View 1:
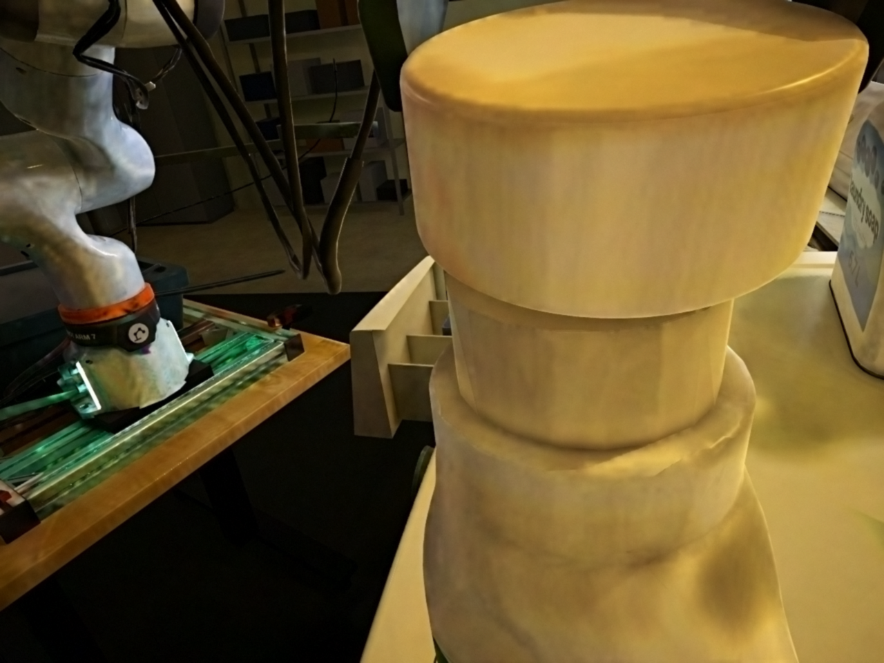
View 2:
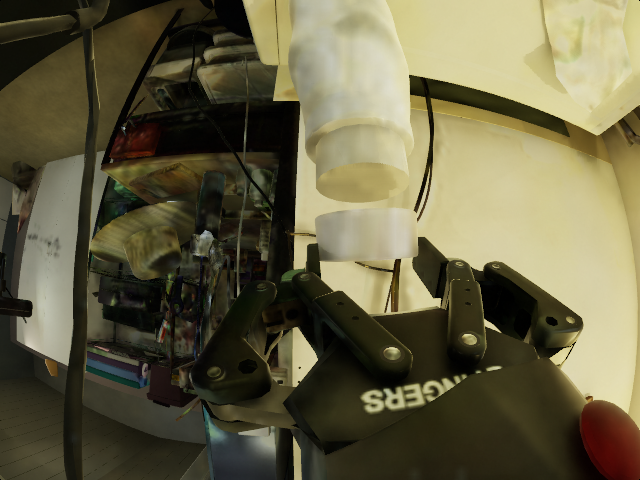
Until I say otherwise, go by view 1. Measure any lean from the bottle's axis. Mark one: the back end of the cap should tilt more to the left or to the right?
left
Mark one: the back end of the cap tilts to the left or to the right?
right
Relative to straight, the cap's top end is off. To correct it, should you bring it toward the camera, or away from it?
away
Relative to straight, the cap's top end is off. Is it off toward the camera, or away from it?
toward
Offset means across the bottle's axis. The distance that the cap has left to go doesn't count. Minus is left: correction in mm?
-2 mm
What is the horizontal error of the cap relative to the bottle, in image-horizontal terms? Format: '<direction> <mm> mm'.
right 2 mm
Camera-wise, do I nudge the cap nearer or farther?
farther
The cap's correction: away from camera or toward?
Away from the camera.
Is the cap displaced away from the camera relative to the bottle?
No
